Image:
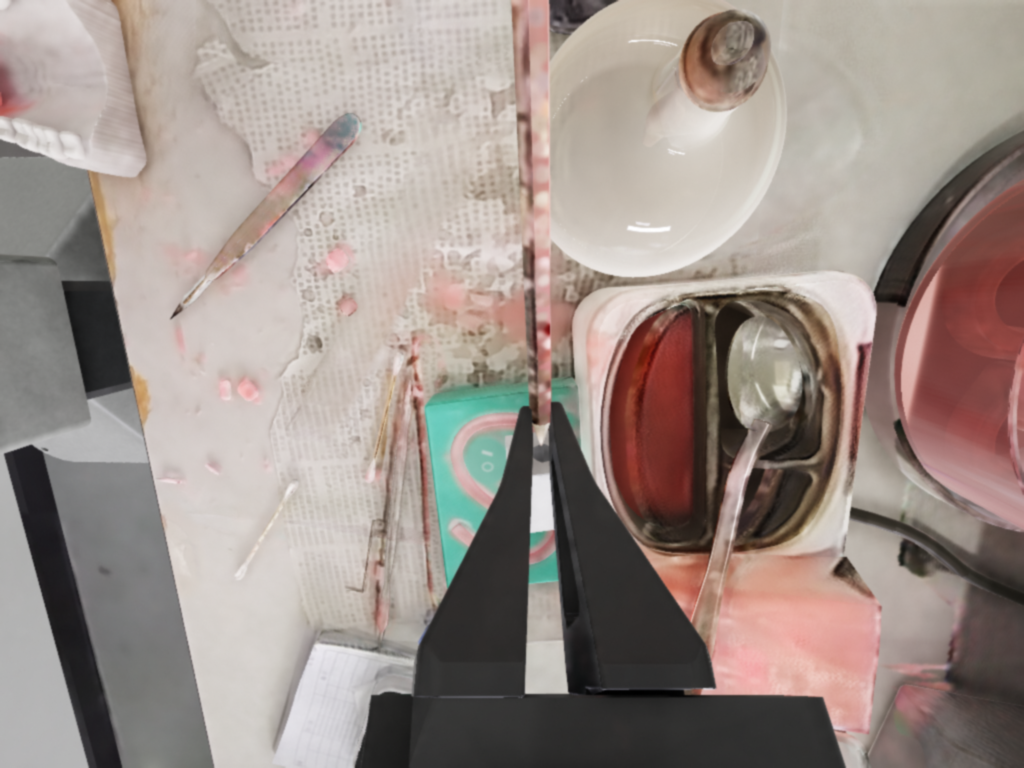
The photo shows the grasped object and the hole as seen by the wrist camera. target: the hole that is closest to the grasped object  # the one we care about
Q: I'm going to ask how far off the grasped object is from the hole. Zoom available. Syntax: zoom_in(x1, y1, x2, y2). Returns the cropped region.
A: zoom_in(430, 320, 640, 530)
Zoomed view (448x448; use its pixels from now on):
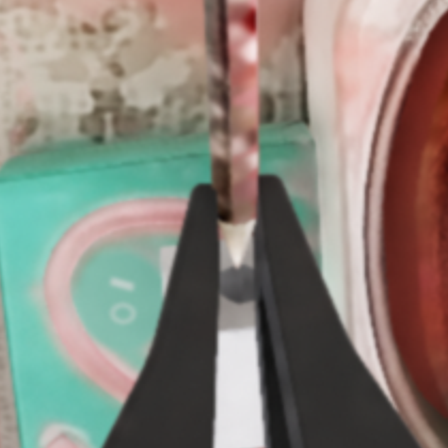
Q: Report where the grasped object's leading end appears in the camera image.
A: [237, 266]
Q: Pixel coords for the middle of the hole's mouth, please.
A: [241, 283]
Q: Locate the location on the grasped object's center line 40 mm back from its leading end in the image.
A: [232, 45]
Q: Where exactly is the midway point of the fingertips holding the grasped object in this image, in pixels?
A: [234, 199]
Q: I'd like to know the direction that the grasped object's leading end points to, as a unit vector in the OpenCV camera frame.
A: [0.06, 0.81, 0.59]
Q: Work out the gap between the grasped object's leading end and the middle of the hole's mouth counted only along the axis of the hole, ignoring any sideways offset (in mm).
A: 17 mm
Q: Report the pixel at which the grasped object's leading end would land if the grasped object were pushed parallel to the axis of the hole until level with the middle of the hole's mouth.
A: [236, 331]
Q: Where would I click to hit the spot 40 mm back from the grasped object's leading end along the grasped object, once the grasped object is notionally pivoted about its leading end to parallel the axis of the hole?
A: [240, 62]
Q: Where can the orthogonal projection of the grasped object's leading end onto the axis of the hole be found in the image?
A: [242, 218]
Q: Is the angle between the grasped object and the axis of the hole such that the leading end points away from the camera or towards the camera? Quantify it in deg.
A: Towards, 5°
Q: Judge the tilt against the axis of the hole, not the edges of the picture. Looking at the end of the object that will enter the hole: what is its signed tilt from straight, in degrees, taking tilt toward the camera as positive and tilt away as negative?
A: 5°
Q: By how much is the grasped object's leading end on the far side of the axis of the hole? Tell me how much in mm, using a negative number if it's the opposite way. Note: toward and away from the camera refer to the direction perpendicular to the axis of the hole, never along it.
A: -10
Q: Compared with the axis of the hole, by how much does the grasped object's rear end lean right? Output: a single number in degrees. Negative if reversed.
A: -2
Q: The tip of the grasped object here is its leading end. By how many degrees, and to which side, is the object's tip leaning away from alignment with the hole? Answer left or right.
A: 2 degrees, right
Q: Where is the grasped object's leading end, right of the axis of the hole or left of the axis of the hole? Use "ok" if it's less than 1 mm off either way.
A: ok
